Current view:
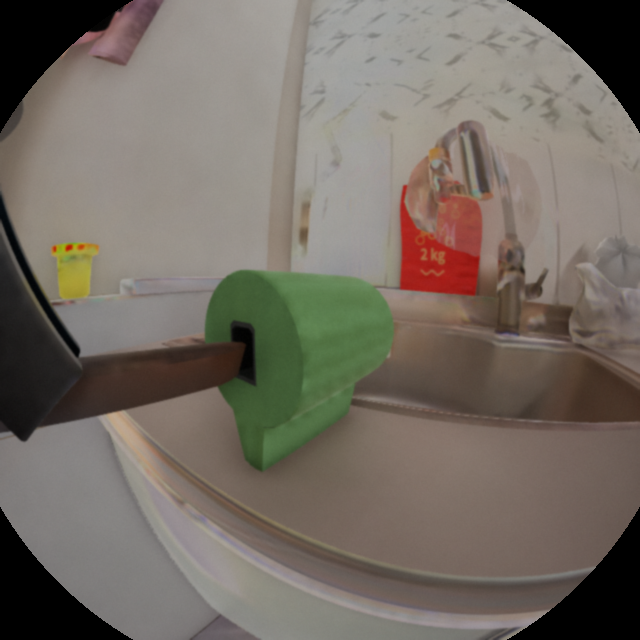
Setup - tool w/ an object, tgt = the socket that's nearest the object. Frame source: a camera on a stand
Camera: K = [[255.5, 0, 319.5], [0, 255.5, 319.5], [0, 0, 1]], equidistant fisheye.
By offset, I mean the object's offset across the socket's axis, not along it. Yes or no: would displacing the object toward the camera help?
No
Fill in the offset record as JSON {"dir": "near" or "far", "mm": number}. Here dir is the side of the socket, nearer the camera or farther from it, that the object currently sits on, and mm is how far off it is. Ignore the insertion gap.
{"dir": "near", "mm": 3.7}
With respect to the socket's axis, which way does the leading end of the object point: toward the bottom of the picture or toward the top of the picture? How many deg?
2° down
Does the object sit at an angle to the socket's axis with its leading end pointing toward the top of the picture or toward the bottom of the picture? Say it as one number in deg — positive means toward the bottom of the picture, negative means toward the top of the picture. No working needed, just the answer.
2
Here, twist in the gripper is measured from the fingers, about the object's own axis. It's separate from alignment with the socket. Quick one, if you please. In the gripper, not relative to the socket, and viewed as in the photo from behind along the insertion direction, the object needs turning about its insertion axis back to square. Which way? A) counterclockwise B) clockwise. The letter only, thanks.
A
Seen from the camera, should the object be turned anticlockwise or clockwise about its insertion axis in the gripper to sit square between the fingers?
Anticlockwise
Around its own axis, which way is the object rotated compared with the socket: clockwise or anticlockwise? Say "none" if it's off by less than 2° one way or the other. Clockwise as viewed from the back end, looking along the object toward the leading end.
Clockwise
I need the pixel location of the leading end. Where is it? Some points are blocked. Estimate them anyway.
[242, 358]
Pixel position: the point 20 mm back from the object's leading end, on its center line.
[181, 370]
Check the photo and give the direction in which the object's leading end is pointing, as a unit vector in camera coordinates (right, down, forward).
[0.60, -0.06, 0.80]
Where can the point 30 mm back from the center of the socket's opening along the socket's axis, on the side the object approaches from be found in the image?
[152, 372]
